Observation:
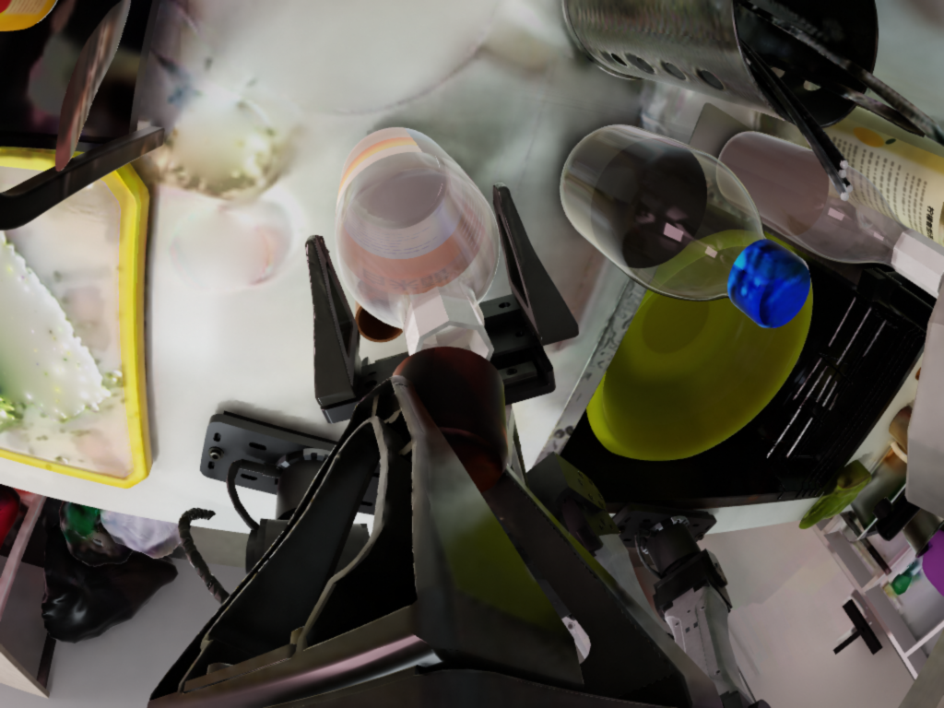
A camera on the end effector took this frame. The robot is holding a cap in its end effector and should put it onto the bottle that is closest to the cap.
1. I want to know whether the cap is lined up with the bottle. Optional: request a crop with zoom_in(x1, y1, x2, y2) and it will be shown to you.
zoom_in(350, 260, 560, 470)
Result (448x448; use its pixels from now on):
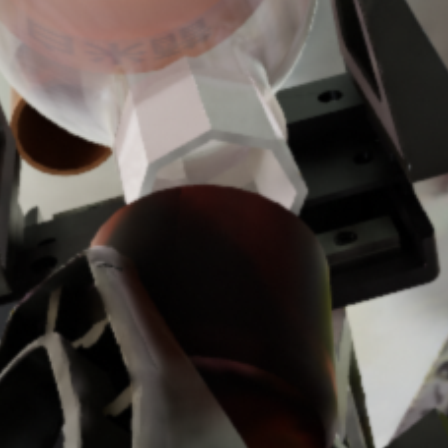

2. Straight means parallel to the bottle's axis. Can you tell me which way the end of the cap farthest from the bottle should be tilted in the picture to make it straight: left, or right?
Right

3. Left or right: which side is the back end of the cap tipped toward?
Left

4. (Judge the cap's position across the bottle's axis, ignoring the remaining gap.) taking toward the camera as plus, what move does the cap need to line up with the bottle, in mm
-0.9 mm

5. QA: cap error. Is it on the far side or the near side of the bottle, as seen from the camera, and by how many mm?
Near side, 0.9 mm

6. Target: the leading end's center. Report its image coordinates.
(206, 281)

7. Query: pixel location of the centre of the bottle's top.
(220, 206)

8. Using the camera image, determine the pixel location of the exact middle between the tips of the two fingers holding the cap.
(171, 364)

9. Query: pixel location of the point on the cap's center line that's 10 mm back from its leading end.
(203, 344)

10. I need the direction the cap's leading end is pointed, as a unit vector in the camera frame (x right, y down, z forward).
[0.00, -0.61, 0.79]

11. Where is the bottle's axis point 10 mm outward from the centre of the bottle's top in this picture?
(236, 253)

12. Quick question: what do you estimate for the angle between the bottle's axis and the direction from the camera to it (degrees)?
36 deg

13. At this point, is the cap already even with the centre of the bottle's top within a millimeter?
No

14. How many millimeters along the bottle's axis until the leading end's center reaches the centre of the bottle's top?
14.6 mm

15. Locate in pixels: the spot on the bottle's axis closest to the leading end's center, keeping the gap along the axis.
(244, 276)

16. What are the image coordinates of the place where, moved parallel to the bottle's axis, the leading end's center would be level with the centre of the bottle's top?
(186, 209)
